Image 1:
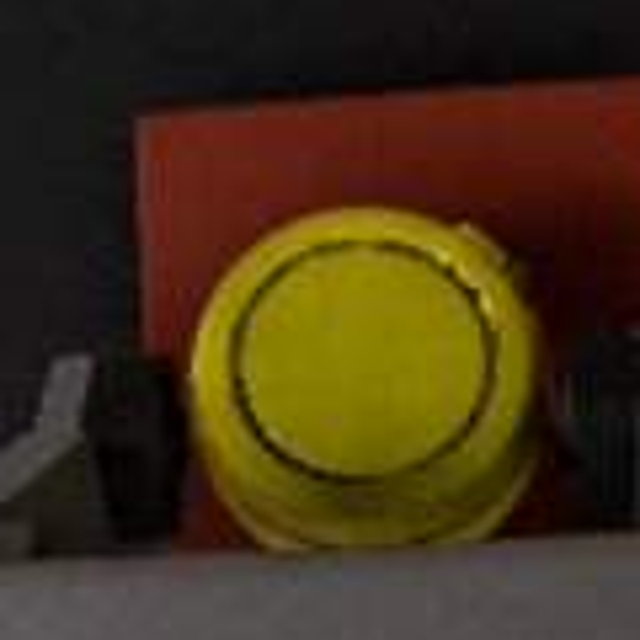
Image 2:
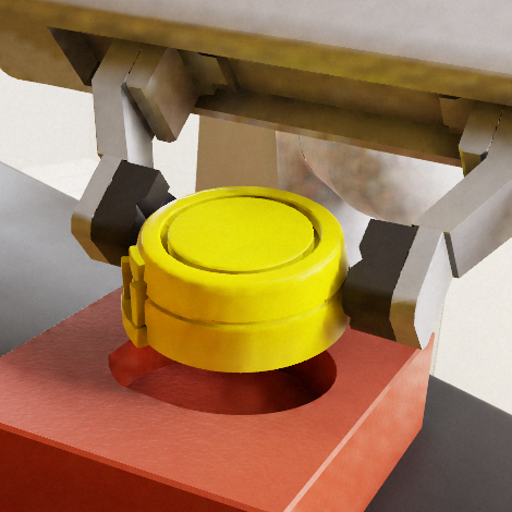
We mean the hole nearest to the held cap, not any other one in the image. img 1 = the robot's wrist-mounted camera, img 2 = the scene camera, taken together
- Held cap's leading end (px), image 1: x=377, y=403
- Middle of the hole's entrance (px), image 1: x=395, y=412
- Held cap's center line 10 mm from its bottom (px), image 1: x=373, y=374
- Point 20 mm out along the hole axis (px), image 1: x=391, y=387
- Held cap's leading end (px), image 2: x=236, y=310
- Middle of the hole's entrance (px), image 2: x=223, y=361
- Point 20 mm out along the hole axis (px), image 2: x=229, y=271
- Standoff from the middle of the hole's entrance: 12.0 mm
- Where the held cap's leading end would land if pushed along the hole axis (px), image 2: x=233, y=363
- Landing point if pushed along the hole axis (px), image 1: x=380, y=417

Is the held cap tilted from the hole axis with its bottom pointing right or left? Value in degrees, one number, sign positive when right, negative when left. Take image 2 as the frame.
+4.7

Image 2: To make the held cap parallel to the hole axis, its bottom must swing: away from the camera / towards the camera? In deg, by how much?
10.4° towards

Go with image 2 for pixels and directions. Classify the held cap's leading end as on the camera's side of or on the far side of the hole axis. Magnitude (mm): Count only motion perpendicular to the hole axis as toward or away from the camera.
0.4 mm to the camera's side

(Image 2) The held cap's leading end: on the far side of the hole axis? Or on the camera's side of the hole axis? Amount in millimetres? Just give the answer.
0.4 mm to the camera's side

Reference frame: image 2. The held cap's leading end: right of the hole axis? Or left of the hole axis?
Right

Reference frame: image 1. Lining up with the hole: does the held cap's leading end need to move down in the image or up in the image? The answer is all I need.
Up

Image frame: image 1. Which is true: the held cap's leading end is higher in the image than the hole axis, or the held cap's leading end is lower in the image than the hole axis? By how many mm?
0.6 mm lower
